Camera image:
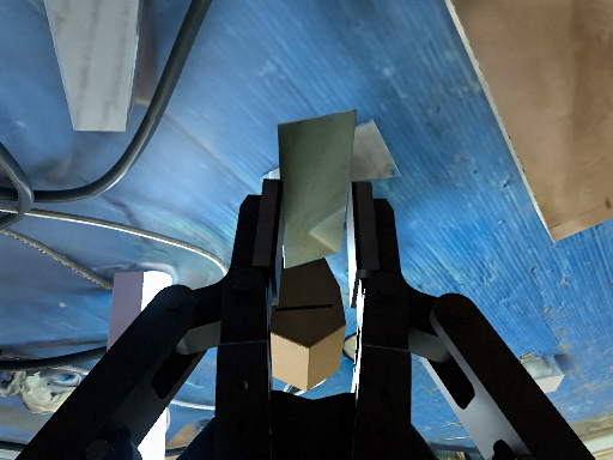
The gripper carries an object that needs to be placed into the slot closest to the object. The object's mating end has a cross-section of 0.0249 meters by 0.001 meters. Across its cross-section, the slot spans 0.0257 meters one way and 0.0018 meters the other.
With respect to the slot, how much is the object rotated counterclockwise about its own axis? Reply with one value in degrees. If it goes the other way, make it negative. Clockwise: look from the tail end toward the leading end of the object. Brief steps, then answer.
Across its leading end, its midline runs from (284, 268) to (339, 253)
Matched to the slot, that would run from (283, 262) to (341, 258)
So it's rolled about 14° counterclockwise
=> 14
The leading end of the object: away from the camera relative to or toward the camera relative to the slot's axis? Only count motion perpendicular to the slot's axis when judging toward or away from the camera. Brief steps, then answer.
Leading end at (312, 260), slot at (304, 307)
Gap along the axis ≈ 31.5 mm
Pushed straight in, it lands at (310, 303)
Its miss has a component of 4.7 px away from the camera
Scale that way ≈ 1.89 px/mm
Offset = 4.7 / 1.89 = 2.5 mm
=> away
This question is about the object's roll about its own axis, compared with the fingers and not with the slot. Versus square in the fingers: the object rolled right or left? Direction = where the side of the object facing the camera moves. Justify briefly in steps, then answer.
Across its leading end, its midline runs from (284, 268) to (339, 253)
Square in the fingers, that would run from (283, 259) to (341, 261)
So it's rolled about 21° right
=> right
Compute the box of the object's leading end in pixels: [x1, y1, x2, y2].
[284, 252, 340, 269]
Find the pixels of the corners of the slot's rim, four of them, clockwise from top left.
(275, 307), (332, 303), (332, 307), (276, 311)
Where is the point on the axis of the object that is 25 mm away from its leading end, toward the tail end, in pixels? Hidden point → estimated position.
(314, 219)
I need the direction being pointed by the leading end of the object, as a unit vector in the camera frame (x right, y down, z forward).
[-0.01, 0.66, 0.75]
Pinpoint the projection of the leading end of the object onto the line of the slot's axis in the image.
(305, 265)
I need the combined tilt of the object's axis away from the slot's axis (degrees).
0
